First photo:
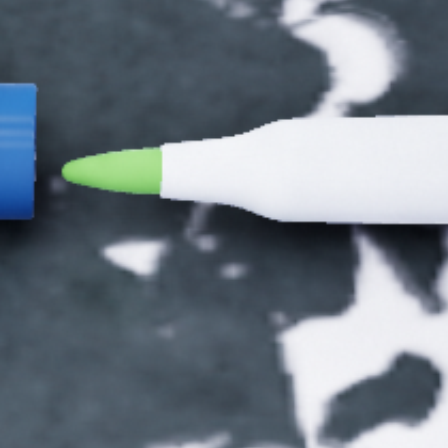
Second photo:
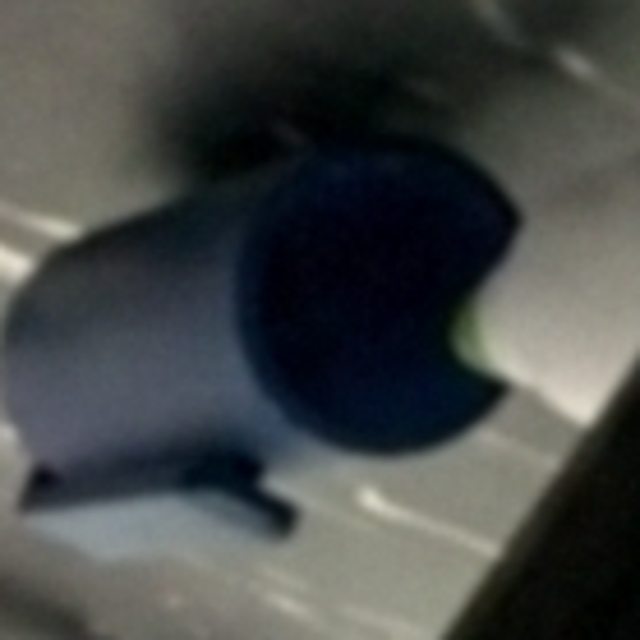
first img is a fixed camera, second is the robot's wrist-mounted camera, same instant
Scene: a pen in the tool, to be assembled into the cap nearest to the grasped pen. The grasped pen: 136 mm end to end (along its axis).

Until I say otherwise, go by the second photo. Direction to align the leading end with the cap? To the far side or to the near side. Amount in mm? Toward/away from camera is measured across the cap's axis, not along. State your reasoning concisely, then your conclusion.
The second photo: leading end at [471, 335], cap at [391, 294]
The first photo: leading end at [62, 171], cap at [34, 151]
Let g be the gap along the axis, d the offset away from the second photo's camera, and s the offset downward in the second photo
s ≈ 1.9 mm
In the second photo it looks 2.3 mm out along the axis: 0.28 g + 0.96 d - 0.02 s = 2.3
In the first photo it looks 2.2 mm out along the axis: 1.0 g = 2.2
Solving: g = 2.2 mm, d = 1.8 mm
Answer: near side, 1.8 mm

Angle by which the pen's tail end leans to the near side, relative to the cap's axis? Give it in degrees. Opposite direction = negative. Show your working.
Leading end at [471, 335]
10 mm back along its center line: [561, 313]
If it were straight, that would be at [565, 314]
The difference has a component of 3.1 px to the near side
At about 30.72 px/mm, that's 3.1 / 30.72 = 0.1 mm
Its tail end leans asin(0.1 / 10) = 1° that way, so its leading end points to the far side
Answer: 1
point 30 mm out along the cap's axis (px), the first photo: [426, 152]
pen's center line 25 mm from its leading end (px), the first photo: [391, 169]
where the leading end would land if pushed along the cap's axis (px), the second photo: [453, 339]
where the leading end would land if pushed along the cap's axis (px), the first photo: [34, 171]
